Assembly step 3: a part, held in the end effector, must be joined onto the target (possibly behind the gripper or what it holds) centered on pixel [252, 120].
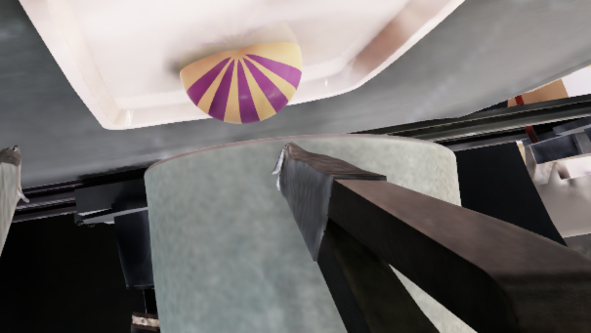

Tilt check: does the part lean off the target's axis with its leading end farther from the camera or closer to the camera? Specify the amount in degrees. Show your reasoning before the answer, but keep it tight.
If it were straight, the part would be seen about 85° from end-on
It's seen about 79° from end-on
Its rear end leans 85 - 79 = 6° closer to the camera, so its leading end points farther from the camera
Final answer: 6° farther
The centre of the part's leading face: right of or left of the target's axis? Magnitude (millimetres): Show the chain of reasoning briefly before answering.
Leading end at (290, 168), target at (252, 120)
Gap along the axis ≈ 25.1 mm
Pushed straight on, it lands at (277, 112)
Its miss has a component of 25.7 px right
Scale that way ≈ 2.28 px/mm
Offset = 25.7 / 2.28 = 11.3 mm
Final answer: 11.3 mm right
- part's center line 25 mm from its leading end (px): (297, 229)
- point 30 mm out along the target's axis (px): (267, 186)
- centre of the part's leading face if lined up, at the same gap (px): (264, 175)
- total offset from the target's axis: 13.4 mm
